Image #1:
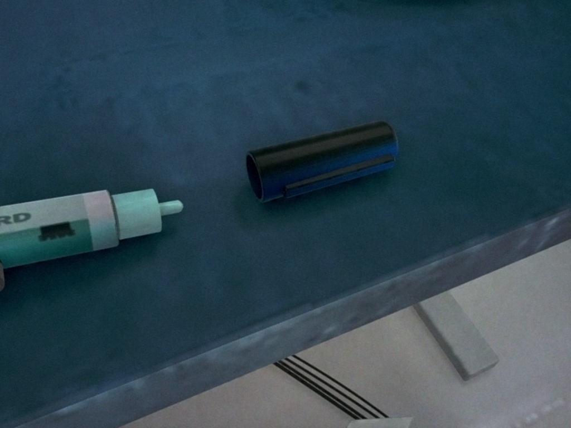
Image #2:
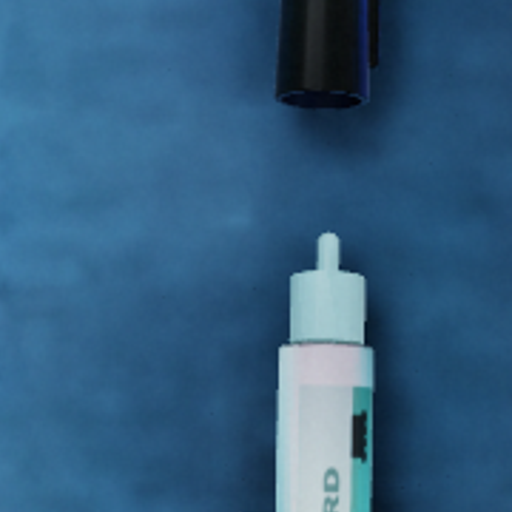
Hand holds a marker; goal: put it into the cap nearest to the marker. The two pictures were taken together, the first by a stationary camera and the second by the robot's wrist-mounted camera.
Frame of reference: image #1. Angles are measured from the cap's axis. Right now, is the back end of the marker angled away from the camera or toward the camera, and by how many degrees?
Toward the camera, 7 degrees
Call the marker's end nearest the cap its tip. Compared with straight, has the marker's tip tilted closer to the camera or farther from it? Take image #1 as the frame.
Farther from the camera.
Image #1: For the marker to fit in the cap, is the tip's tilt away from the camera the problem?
Yes
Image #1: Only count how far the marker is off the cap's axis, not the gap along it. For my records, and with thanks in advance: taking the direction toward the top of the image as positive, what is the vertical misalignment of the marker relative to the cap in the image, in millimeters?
-2.4 mm
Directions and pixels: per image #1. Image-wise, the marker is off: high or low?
Low
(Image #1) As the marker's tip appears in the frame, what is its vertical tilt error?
Tip tilted down
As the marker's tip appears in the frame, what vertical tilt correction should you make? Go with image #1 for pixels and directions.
Tip tilted up
